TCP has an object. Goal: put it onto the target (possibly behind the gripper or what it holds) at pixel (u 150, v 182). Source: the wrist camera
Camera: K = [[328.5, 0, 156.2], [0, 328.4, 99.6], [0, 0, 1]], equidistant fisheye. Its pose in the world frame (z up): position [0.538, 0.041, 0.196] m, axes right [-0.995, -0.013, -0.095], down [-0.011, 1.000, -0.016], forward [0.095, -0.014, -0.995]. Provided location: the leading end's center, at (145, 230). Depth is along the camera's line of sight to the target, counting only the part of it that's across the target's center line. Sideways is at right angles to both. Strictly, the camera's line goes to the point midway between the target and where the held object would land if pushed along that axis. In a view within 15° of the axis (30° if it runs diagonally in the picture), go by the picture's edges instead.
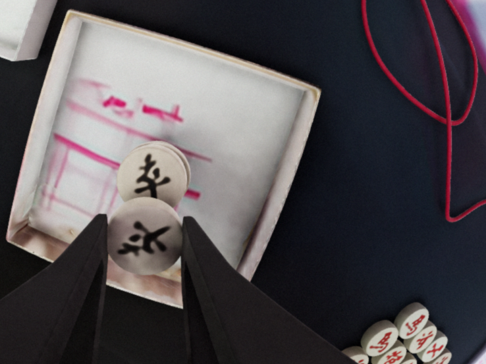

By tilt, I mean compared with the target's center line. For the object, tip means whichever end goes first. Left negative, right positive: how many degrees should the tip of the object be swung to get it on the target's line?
6.1°
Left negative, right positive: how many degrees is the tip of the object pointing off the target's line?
-6.1°
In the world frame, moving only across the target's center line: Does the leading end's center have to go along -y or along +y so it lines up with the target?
-y
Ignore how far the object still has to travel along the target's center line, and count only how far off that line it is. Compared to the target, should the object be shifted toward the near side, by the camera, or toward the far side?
Toward the near side, 15.5 mm.
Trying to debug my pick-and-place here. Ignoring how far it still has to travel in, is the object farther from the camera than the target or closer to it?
Farther
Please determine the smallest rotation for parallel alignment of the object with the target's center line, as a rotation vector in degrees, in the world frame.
[1, 6, 0]
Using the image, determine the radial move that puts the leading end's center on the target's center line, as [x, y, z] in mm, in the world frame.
[-0.9, -16.3, 0.0]
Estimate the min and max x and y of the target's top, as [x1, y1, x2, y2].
[116, 147, 185, 215]
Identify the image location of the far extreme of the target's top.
(138, 213)
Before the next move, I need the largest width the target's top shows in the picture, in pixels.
71
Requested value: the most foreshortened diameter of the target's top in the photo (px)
67
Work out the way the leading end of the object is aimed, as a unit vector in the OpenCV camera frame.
[-0.01, 0.00, 1.00]
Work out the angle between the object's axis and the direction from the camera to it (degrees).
22.6
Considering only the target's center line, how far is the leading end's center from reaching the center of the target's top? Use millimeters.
Unclear from nearly end-on: probably 6 to 19 mm. A side view would help.
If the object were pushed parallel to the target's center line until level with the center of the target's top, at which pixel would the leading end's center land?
(147, 223)
